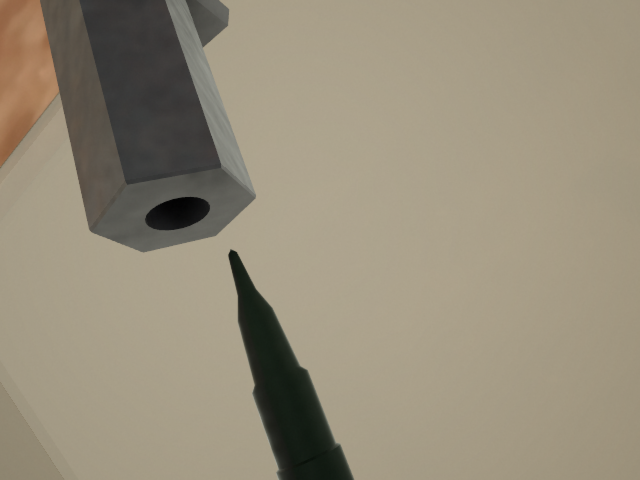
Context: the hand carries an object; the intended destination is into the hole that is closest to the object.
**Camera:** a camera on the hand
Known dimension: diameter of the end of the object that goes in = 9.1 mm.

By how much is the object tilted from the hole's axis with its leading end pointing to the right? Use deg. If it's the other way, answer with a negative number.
-2
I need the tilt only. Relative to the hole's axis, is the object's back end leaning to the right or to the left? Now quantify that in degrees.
2° right
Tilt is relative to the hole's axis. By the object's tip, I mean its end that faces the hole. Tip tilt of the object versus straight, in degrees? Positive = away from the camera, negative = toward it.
-3°
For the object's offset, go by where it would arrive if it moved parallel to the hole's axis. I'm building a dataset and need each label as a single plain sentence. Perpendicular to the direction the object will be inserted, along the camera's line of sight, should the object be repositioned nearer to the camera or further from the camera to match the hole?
It should be repositioned nearer to the camera.
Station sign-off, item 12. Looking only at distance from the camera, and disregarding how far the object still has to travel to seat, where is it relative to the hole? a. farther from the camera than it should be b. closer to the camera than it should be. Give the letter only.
a
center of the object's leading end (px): (230, 248)
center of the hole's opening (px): (178, 214)
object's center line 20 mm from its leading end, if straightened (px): (268, 364)
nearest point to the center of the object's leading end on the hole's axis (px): (188, 250)
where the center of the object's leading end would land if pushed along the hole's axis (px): (219, 215)
